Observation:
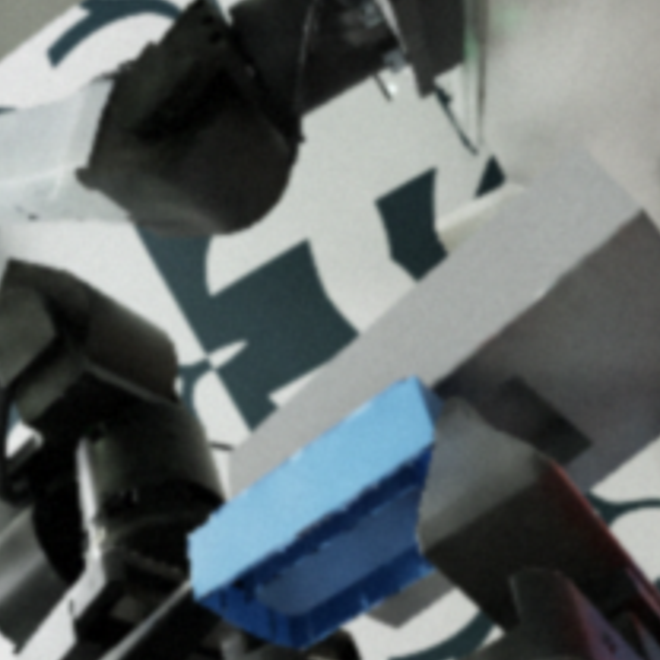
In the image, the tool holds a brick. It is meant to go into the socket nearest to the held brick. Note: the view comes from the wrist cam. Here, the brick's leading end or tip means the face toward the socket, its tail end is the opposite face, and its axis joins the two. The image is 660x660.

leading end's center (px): [337, 479]
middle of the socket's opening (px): [449, 494]
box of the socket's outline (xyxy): [304, 372, 594, 591]
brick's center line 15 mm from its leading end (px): [347, 528]
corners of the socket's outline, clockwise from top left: [304, 542], [513, 372], [594, 443], [397, 591]
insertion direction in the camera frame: [-0.20, -0.61, 0.77]
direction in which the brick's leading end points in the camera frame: [-0.21, -0.61, 0.76]
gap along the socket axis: 1 mm
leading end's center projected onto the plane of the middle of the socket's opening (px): [336, 477]
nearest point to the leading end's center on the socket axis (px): [450, 496]
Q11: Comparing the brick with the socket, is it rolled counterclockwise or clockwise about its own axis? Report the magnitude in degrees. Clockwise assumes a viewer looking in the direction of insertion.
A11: 6° clockwise
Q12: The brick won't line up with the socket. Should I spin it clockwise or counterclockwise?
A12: Spin it 6° counterclockwise.
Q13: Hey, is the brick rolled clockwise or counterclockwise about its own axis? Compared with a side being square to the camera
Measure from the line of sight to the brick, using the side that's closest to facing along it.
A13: counterclockwise
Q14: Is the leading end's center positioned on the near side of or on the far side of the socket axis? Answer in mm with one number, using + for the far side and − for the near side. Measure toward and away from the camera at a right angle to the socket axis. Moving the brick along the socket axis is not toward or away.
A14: -15
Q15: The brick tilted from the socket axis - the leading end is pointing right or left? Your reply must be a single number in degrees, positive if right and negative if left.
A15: -1
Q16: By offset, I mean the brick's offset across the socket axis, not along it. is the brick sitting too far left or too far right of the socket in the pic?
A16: too far left
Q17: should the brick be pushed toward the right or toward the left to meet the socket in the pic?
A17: toward the right
